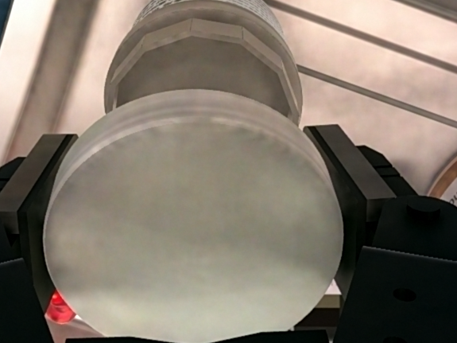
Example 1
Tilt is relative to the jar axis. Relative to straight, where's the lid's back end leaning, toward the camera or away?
It's leaning away from the camera.
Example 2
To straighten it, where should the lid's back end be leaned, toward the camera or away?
It should be leaned toward the camera.
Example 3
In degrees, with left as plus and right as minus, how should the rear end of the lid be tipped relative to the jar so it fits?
+5°
